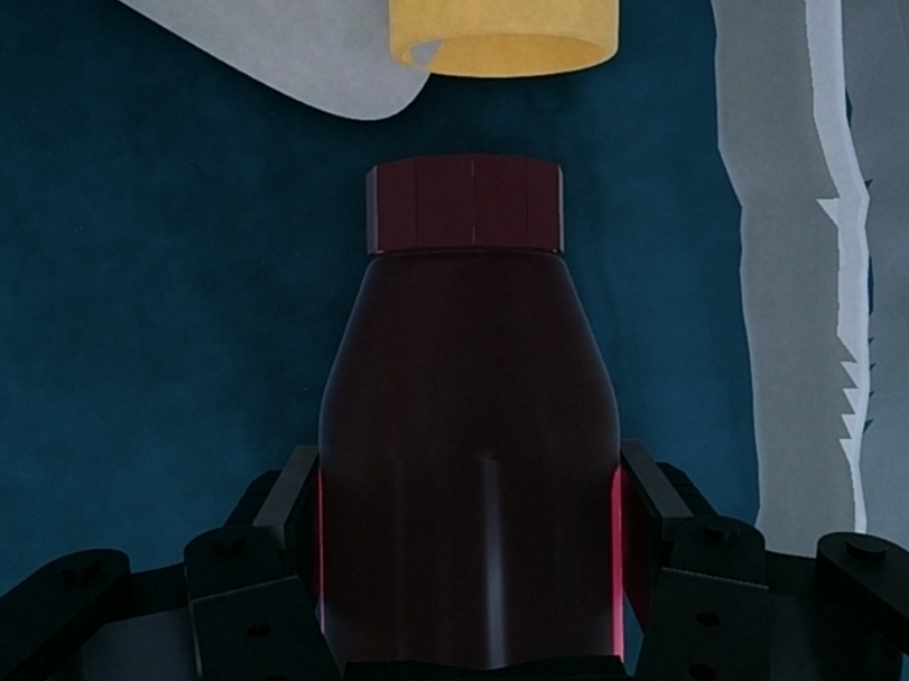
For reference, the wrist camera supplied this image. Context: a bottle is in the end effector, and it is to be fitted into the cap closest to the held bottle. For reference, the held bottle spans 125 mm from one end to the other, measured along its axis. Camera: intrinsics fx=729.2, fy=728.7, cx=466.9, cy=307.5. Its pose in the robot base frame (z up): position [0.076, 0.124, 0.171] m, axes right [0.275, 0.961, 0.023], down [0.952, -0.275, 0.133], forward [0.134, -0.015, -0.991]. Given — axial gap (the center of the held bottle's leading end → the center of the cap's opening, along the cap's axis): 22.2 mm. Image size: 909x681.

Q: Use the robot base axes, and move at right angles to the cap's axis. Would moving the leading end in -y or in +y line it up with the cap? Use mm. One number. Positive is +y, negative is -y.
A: 7.3
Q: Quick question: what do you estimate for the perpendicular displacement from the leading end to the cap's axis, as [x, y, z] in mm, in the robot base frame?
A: [2.0, 7.3, -4.0]
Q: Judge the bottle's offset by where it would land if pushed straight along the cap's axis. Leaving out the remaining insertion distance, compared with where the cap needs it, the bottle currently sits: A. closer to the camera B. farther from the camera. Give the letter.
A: A
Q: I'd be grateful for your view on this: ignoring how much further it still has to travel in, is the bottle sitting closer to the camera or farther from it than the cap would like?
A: closer
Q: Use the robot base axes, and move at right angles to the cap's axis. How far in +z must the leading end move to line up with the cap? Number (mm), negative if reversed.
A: -4.0
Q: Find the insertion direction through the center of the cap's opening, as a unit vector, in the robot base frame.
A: [-0.96, 0.27, 0.00]
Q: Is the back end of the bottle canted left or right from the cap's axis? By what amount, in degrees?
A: Right, 0.6°
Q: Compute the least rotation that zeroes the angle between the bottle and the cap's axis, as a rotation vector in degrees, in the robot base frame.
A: [2, 7, 0]
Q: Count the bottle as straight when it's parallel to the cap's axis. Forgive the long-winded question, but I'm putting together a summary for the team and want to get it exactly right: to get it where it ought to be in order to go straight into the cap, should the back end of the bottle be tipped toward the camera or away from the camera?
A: Away
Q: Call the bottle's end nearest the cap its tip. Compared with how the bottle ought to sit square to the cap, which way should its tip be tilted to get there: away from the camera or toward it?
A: Toward it
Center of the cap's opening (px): (503, 57)
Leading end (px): (465, 174)
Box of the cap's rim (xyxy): [404, 33, 605, 75]
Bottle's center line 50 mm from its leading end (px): (469, 436)
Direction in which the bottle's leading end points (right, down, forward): [-0.02, -1.00, 0.00]
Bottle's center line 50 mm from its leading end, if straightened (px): (467, 429)
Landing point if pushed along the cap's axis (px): (464, 53)
